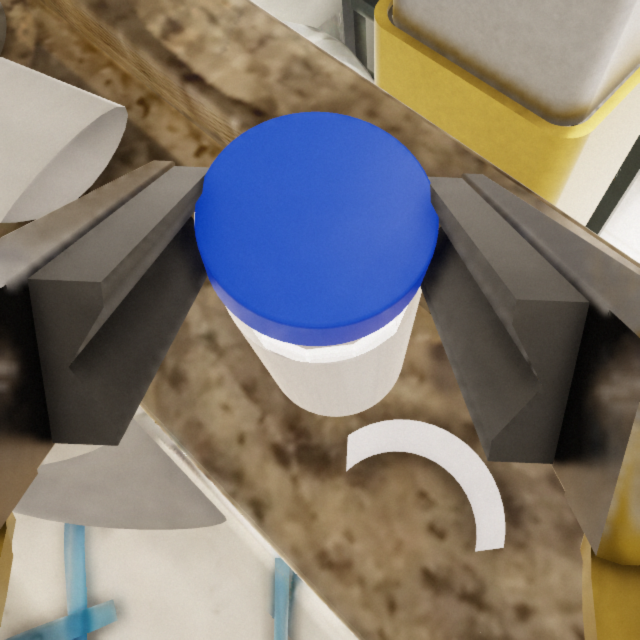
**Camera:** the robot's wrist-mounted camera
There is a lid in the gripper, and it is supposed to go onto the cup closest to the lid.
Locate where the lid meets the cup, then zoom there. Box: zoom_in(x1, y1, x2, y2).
zoom_in(190, 50, 560, 420)
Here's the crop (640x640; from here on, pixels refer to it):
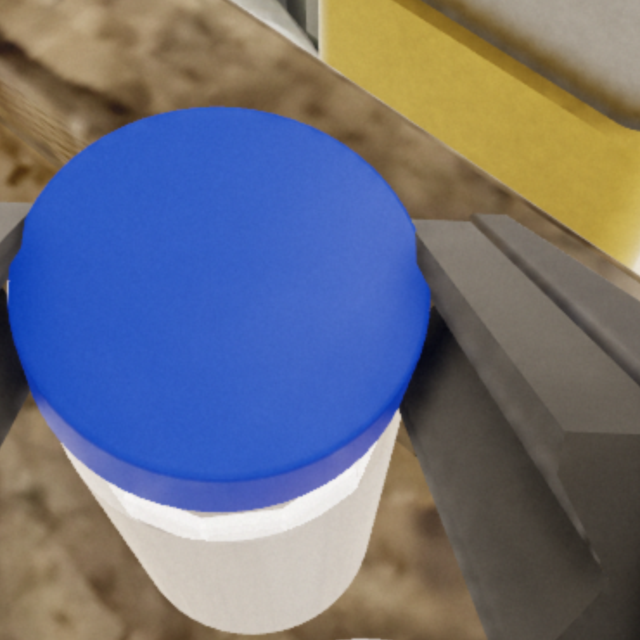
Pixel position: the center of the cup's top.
(227, 378)
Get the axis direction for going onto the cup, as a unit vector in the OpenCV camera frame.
[0.08, 0.38, 0.92]
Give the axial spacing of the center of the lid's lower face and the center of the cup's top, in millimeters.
10.4 mm
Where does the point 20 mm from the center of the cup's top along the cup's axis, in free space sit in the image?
(212, 293)
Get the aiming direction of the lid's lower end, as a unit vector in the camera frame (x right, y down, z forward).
[-0.02, 0.34, 0.94]
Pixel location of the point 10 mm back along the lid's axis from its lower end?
(219, 281)
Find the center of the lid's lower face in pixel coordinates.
(218, 324)
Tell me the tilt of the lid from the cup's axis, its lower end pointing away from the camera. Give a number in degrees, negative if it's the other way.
4
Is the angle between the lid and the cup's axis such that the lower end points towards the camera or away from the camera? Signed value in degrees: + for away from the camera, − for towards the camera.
4
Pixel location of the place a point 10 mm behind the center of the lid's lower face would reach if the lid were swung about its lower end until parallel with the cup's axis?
(210, 277)
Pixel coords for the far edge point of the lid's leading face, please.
(190, 159)
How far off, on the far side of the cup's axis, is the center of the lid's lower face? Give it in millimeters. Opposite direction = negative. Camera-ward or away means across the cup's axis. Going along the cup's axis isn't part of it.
1.7
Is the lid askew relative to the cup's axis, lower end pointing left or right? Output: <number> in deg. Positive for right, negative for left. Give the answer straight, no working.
-5
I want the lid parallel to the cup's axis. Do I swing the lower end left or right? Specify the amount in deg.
right, 5°
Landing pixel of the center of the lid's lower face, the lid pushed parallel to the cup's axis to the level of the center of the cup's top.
(225, 366)
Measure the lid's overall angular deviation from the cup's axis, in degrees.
6°
